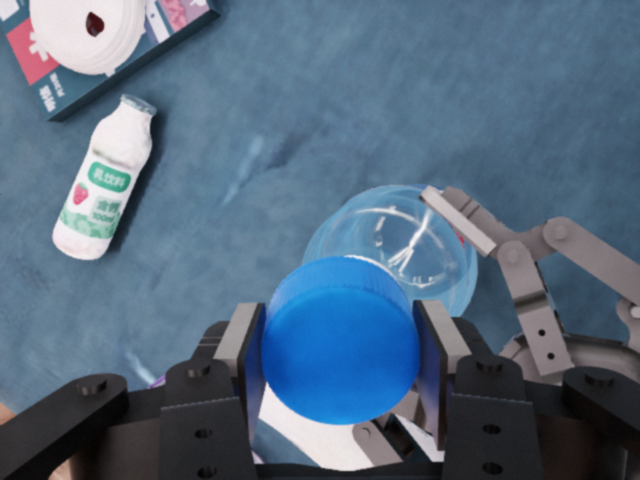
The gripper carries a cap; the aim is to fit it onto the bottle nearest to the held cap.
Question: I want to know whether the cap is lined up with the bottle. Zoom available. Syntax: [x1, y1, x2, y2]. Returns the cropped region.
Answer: [190, 180, 430, 420]
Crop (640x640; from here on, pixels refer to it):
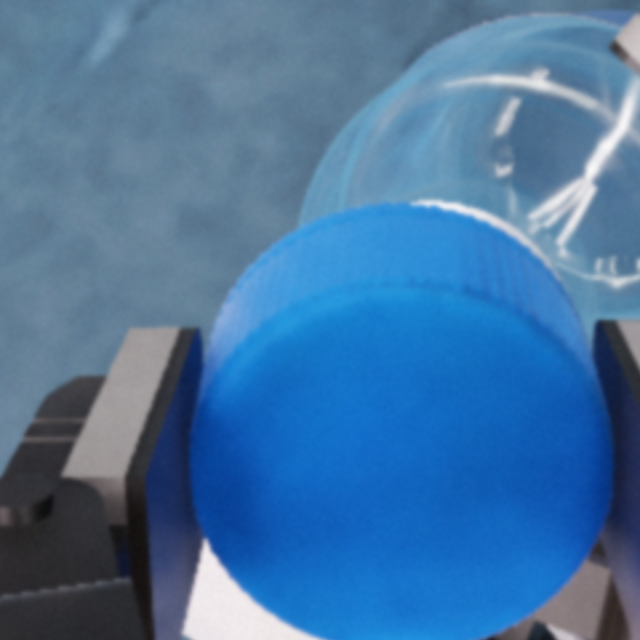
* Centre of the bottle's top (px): (435, 343)
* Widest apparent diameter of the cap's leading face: 385 px
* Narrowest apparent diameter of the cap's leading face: 343 px
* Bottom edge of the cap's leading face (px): (396, 546)
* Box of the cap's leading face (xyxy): [205, 201, 590, 545]
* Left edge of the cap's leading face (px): (206, 389)
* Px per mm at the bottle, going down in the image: 8.3

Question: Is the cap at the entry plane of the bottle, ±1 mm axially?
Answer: No
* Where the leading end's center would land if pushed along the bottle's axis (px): (436, 338)
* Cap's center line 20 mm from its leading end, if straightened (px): (346, 437)

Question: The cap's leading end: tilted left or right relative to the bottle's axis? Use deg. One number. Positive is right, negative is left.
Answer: -14

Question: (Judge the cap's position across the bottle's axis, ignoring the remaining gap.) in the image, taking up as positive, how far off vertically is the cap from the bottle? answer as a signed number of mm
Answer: +1 mm

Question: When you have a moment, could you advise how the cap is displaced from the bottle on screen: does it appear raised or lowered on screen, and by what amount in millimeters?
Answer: Raised, 1 mm

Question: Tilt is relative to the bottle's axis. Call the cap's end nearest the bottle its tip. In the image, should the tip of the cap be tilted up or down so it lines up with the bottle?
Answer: down

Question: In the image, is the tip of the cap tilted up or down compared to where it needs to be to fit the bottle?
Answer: up
